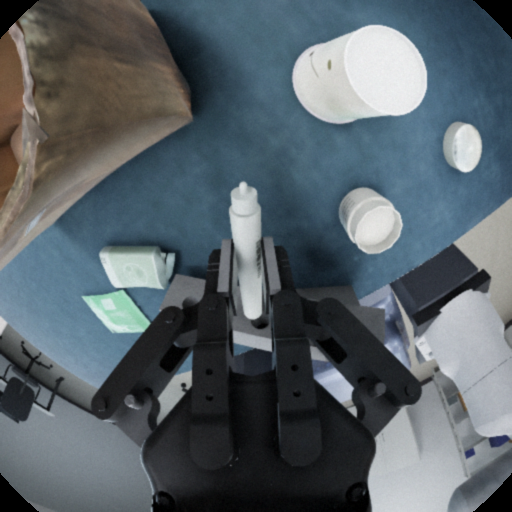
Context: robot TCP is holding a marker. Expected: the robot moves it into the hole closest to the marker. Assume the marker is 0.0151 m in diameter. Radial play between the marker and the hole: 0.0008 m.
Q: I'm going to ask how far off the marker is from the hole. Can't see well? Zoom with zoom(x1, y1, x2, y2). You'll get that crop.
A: zoom(200, 250, 300, 350)
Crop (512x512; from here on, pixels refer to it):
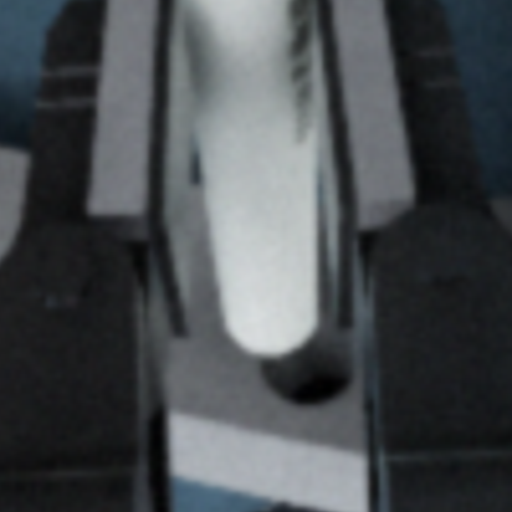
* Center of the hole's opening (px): (309, 358)
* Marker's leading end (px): (271, 314)
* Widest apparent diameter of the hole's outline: 100 px
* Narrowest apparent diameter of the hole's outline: 91 px
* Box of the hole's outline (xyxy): [259, 312, 359, 405]
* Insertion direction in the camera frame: [0.13, 0.60, 0.79]
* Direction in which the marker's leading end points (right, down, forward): [0.03, 0.65, 0.76]
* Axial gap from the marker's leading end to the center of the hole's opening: 10 mm
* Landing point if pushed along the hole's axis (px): (279, 336)
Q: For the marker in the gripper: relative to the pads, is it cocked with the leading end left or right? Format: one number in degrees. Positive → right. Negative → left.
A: 0.0
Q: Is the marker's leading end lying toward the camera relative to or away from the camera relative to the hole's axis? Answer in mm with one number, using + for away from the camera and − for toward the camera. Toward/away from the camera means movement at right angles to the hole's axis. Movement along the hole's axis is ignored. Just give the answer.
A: 5
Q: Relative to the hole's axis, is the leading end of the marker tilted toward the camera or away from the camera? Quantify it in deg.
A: Toward, 1.5 degrees
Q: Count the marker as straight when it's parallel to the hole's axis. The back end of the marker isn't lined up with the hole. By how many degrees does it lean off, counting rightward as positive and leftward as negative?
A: +6.6°
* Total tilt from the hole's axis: 6.7 degrees
